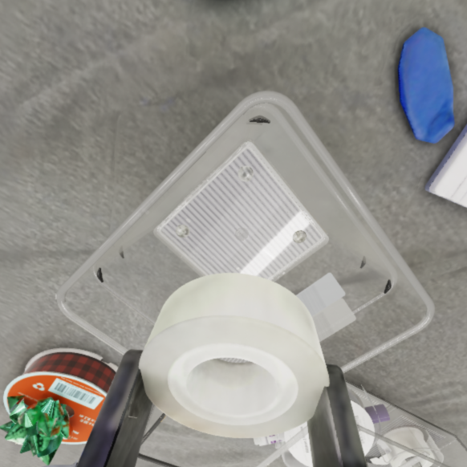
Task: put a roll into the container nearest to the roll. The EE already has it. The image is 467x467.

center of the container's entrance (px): (248, 310)
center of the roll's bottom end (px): (235, 336)
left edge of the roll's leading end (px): (159, 335)
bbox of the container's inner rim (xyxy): [53, 85, 437, 428]
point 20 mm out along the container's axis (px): (253, 356)
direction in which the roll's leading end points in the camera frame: [0.07, -0.48, 0.87]
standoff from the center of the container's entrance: 5 mm
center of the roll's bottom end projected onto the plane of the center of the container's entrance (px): (235, 325)
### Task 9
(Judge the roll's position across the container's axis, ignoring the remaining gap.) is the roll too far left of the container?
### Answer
yes
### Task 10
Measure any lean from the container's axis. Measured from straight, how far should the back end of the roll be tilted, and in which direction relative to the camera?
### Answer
4°, toward the camera
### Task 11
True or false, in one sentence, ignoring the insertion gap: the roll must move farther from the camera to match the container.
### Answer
False, it must not move farther from the camera.
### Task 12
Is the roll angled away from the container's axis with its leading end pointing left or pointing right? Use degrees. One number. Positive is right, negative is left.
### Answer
5
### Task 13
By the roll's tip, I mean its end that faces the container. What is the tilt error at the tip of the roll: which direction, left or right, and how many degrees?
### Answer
Right, 5°
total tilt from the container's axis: 6 degrees
